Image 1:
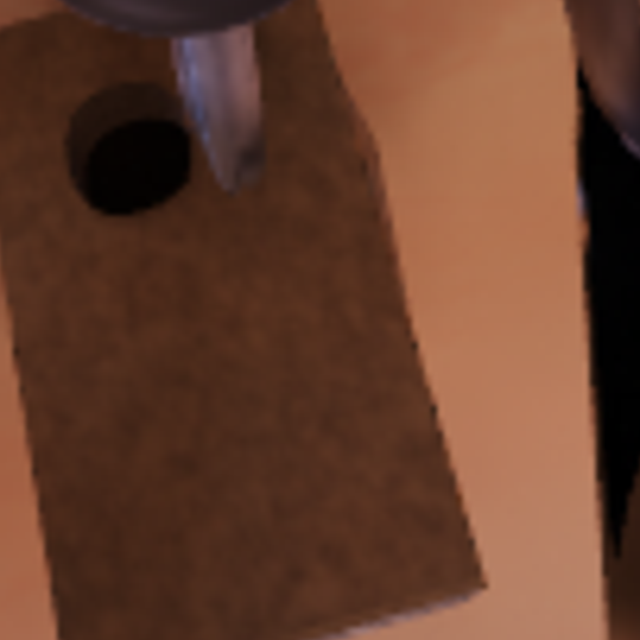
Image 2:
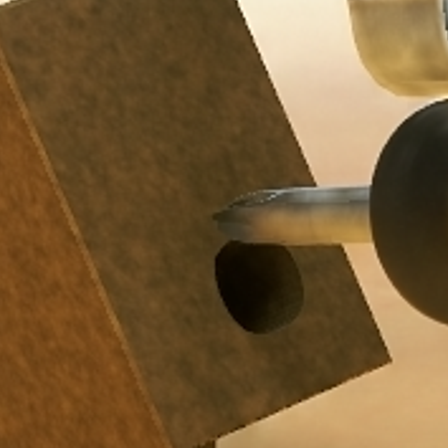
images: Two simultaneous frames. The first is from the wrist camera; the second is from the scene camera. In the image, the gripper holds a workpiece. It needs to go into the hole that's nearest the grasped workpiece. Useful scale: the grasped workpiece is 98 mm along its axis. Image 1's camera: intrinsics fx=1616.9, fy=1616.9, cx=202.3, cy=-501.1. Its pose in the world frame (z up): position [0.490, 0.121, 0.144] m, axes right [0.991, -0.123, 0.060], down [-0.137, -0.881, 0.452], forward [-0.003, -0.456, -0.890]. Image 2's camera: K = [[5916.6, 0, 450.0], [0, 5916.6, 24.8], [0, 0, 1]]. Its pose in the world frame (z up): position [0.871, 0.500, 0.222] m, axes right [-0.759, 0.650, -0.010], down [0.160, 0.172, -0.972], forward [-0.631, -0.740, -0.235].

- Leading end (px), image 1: [239, 179]
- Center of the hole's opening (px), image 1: [129, 147]
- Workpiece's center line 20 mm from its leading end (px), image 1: [216, 48]
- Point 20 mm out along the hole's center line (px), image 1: [100, 82]
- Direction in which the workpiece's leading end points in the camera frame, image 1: [0.10, 0.76, 0.64]
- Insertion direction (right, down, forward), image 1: [0.08, 0.58, 0.81]
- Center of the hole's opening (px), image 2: [258, 282]
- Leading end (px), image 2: [222, 219]
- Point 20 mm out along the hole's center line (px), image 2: [360, 236]
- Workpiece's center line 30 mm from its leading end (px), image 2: [392, 214]
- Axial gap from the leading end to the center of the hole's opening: 10 mm
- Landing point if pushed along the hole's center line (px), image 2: [170, 243]
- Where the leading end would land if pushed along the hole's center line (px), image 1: [247, 208]
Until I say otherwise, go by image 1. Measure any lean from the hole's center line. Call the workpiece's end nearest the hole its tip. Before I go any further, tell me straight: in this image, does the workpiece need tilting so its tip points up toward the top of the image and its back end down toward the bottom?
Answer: Yes
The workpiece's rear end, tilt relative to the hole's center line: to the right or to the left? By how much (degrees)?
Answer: Left, 1 degree
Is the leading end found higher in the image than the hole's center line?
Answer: No
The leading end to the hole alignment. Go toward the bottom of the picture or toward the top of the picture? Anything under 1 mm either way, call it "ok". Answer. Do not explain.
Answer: Up
